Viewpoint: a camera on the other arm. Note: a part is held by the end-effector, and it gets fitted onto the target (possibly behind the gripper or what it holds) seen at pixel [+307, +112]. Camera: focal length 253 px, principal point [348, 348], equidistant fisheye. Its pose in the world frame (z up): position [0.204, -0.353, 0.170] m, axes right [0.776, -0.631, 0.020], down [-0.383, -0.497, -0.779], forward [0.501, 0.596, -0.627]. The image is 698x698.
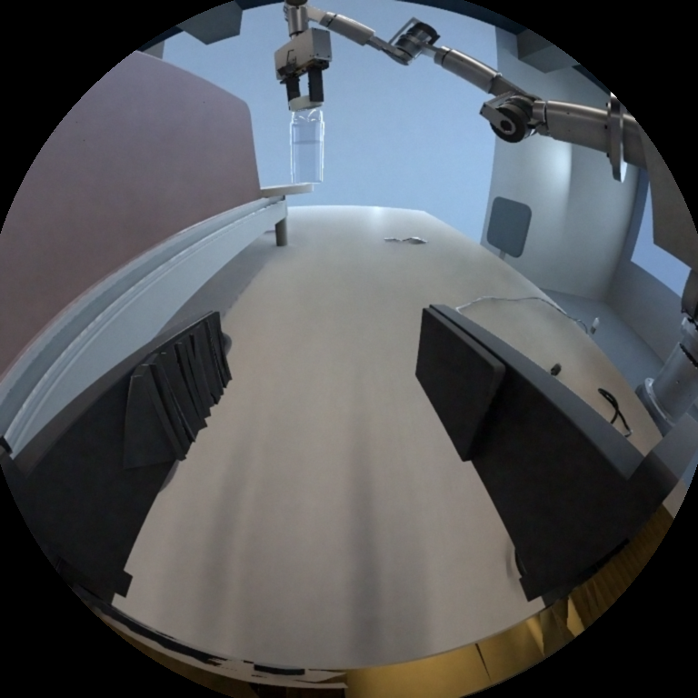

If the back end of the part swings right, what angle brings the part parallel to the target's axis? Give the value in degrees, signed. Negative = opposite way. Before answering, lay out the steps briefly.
Leading end at [307, 108]
20 mm back along its center line: [305, 100]
If it were straight, that would be at [307, 100]
The difference has a component of 2.1 px left
At about 0.48 px/mm, that's 2.1 / 0.48 = 4.4 mm
Its back end leans asin(4.4 / 20) = 13° that way, so its leading end points right
Answer: 13
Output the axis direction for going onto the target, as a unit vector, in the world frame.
[0.00, 0.00, -1.00]
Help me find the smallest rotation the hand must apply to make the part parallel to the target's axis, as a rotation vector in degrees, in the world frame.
[-1, 15, 0]
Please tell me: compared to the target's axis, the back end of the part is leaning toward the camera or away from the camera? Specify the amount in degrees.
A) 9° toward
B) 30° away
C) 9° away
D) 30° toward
A
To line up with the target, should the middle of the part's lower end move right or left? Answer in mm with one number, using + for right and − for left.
0.4
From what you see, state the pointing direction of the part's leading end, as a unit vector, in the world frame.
[0.26, 0.02, -0.96]
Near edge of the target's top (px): [307, 109]
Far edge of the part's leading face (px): [306, 110]
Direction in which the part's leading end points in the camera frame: [0.17, 0.64, 0.75]
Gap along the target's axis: 11.5 mm
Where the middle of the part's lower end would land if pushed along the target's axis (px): [307, 113]
